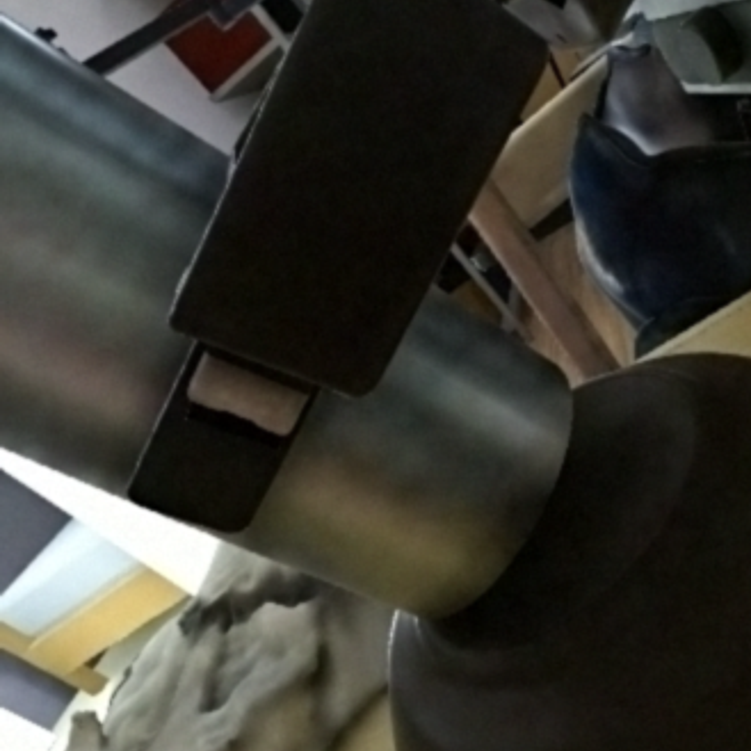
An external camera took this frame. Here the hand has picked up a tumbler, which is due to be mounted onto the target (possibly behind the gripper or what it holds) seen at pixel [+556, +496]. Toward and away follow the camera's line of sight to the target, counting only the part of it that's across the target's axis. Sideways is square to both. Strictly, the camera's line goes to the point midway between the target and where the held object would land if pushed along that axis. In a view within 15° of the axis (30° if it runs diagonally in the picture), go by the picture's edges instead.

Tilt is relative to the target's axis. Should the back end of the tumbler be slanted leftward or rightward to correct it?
It should be slanted rightward.
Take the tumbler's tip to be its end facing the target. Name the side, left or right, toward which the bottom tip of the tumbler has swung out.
right
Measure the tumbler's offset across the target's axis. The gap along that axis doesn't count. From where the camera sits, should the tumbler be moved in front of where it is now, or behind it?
in front
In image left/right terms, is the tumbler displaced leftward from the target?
Yes
